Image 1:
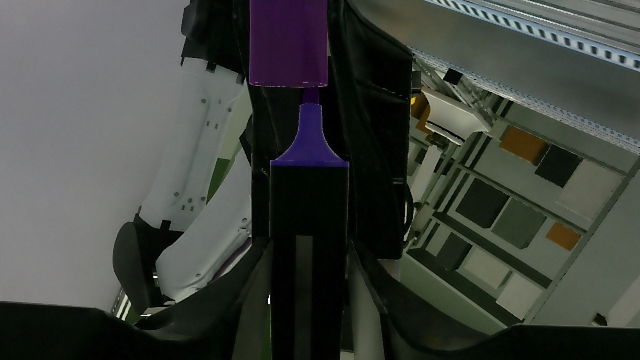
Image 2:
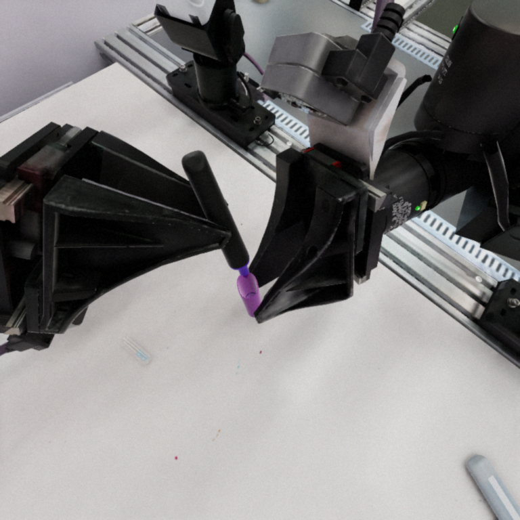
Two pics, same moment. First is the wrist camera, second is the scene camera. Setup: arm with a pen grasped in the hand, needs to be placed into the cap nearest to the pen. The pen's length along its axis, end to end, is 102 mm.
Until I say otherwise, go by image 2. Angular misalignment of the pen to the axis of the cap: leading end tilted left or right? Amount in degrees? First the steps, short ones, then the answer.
Leading end at (246,277)
50 mm back along its center line: (226,232)
If it were straight, that would be at (231,230)
The difference has a component of 5.7 px left
At about 1.5 px/mm, that's 5.7 / 1.5 = 3.8 mm
Its rear end leans asin(3.8 / 50) = 4° that way, so its leading end points right
So: right, 4°
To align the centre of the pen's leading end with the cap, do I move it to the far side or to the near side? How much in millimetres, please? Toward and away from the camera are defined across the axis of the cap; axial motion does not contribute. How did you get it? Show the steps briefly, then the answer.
Image 2: leading end at (246,277), cap at (247,284)
Image 1: leading end at (311,86), cap at (288,84)
Let g be the gap along the axis, d the offset away from image 2's camera, and s the offset to the right in image 2
s ≈ 1.4 mm
In image 2 it looks 6.2 mm out along the axis: 0.63 g + 0.78 d = 6.2
In image 1 it looks 0.3 mm out along the axis: 0.99 g - 0.02 d + 0.1 s = 0.3
Solving: g = 0.3 mm, d = 7.7 mm
So: near side, 7.7 mm
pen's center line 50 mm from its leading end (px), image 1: (308,229)
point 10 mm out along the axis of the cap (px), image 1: (288,114)
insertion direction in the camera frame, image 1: [0.02, -0.99, -0.12]
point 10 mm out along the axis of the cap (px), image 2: (244,277)
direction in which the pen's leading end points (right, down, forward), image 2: [0.23, 0.65, 0.72]
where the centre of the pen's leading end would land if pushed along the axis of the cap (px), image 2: (246,277)
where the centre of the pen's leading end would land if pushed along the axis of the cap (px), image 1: (311,85)
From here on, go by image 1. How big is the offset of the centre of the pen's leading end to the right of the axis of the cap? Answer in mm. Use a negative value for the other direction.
7.9
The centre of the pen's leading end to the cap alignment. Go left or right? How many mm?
left, 7.9 mm
